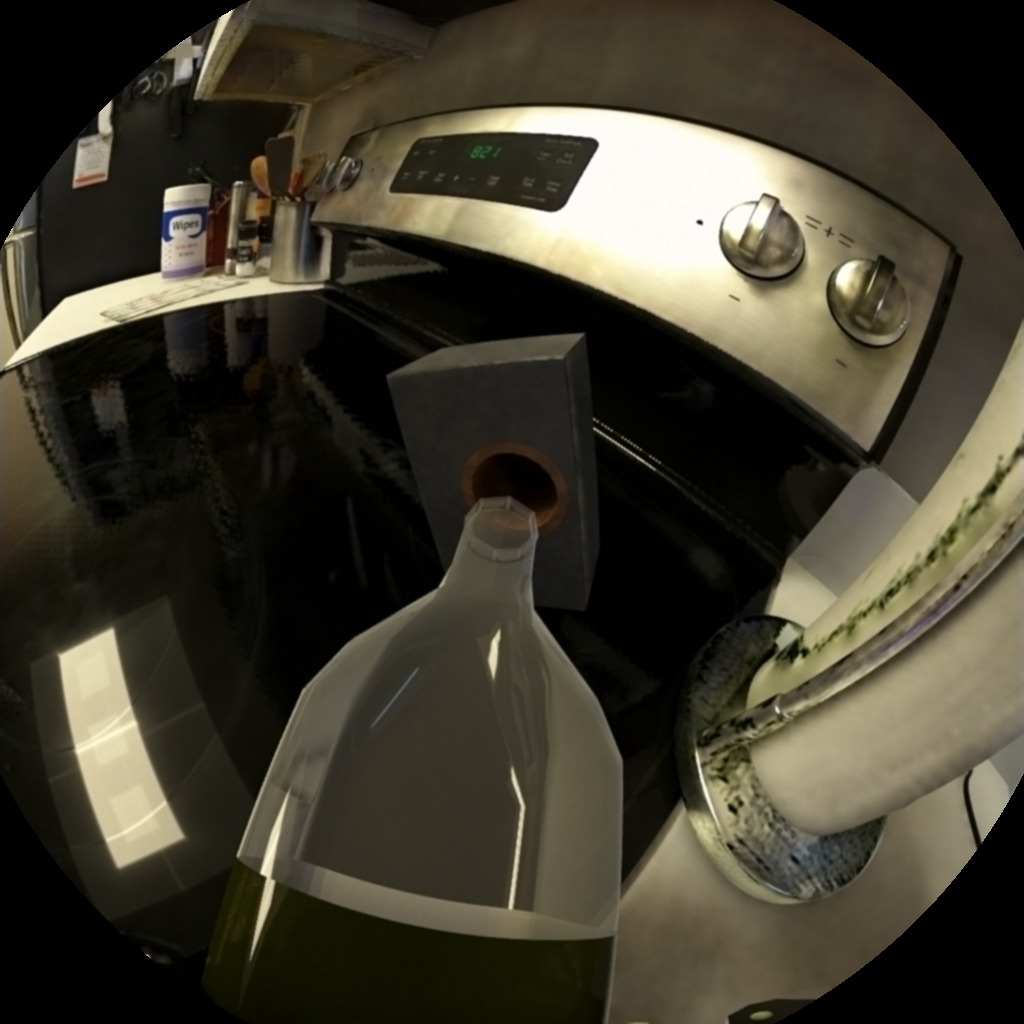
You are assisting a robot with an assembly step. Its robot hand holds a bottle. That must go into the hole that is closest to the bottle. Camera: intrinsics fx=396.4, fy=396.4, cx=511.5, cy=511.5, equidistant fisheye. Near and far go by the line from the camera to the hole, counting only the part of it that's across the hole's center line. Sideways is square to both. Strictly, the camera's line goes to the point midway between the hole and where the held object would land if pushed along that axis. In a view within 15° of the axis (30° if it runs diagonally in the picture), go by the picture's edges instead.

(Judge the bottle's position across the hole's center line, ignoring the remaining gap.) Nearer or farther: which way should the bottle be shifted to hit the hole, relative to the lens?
Nearer

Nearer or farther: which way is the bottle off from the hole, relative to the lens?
Farther

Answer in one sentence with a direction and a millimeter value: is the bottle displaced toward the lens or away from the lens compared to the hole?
It is displaced 9.5 mm away from the lens.

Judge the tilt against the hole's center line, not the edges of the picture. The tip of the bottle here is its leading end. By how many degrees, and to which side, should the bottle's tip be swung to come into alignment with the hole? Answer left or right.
10 degrees, right

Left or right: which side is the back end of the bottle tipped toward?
Right
